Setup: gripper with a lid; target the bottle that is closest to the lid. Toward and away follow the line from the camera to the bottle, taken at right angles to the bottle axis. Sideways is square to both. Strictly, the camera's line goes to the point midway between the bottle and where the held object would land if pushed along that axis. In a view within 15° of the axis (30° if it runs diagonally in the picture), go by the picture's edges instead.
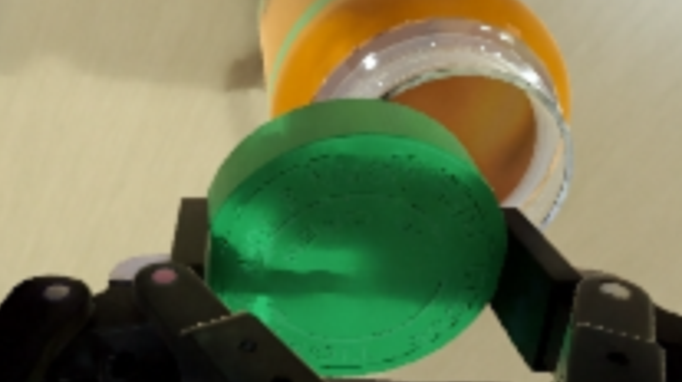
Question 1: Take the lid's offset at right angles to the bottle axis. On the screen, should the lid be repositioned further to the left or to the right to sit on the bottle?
It should be repositioned further to the right.

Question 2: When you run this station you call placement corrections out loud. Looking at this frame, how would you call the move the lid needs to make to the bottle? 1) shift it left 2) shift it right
2

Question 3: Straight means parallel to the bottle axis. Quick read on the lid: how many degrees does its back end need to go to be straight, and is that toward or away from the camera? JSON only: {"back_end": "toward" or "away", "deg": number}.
{"back_end": "toward", "deg": 3}

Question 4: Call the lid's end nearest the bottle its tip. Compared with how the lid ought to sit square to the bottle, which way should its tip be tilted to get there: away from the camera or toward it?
Away from the camera

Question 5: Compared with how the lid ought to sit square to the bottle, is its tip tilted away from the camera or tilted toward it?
Toward it
